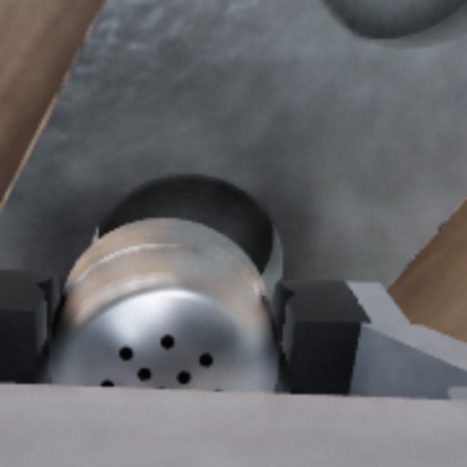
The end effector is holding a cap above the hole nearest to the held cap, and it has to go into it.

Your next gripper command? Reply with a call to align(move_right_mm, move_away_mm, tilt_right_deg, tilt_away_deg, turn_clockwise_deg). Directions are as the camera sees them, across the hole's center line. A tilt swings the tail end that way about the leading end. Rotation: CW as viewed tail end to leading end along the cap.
align(3.4, -2.4, -1, 4, 0)
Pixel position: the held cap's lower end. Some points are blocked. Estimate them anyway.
(164, 319)
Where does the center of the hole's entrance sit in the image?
(185, 269)
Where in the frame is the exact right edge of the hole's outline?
(282, 270)
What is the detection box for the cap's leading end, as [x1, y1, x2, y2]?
[60, 218, 268, 408]
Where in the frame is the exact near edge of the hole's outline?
(188, 173)
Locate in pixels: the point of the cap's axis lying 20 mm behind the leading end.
(162, 383)
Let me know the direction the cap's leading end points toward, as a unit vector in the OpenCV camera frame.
[0.02, -0.43, 0.90]
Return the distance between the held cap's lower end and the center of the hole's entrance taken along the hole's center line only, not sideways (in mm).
14.1 mm
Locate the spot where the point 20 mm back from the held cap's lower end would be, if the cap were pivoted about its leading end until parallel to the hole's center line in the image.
(160, 391)
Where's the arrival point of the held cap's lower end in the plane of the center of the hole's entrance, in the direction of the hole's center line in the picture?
(166, 281)
